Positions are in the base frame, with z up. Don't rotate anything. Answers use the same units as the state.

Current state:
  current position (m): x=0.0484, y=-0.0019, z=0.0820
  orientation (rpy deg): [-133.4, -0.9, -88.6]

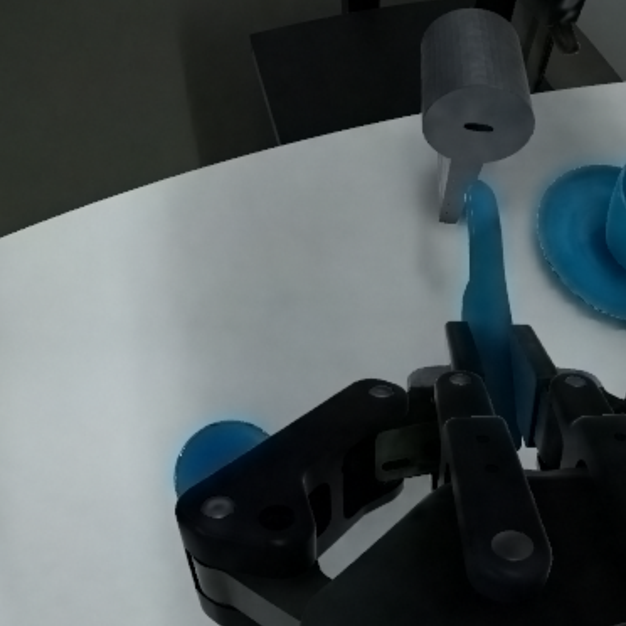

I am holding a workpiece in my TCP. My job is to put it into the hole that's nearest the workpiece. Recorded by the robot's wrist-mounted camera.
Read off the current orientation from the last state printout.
[-133.4, -0.9, -88.6]
